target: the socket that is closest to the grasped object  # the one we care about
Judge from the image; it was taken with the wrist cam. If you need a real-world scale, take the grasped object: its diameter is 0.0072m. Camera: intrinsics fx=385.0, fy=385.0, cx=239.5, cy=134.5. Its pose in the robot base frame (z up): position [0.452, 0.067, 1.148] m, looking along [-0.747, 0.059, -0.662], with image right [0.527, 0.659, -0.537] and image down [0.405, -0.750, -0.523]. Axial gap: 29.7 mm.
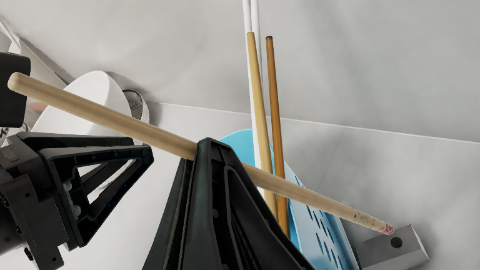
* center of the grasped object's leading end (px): (389, 229)
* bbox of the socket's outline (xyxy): [390, 236, 402, 248]
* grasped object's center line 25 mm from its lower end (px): (375, 224)
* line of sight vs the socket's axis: 23°
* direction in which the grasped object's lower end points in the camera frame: [0.63, 0.31, 0.71]
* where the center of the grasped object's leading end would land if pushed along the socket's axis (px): (400, 244)
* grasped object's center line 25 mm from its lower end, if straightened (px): (378, 215)
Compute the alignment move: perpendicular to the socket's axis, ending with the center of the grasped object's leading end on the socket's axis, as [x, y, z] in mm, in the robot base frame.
[-3.1, -0.7, 0.0]
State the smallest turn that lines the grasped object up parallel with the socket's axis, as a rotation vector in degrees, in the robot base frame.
[-13, -4, 0]
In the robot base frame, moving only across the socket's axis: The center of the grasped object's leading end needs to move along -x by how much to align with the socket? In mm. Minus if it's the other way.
3.1
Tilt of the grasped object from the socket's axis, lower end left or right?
right
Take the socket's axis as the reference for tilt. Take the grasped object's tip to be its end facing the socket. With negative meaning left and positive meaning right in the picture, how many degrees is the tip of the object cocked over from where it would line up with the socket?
7°
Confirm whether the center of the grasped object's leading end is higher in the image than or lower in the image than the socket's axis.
lower
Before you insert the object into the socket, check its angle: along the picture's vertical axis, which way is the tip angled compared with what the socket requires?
Up
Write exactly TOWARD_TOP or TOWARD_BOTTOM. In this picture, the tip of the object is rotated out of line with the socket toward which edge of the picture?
TOWARD_TOP
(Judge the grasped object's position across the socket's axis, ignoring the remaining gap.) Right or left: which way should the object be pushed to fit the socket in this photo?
It should be pushed to the left.
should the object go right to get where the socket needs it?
no
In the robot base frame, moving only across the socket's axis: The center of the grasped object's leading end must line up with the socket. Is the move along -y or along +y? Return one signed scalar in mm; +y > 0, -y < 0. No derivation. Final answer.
-0.7
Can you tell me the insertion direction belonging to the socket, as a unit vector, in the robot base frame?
[0.00, 0.00, -1.00]
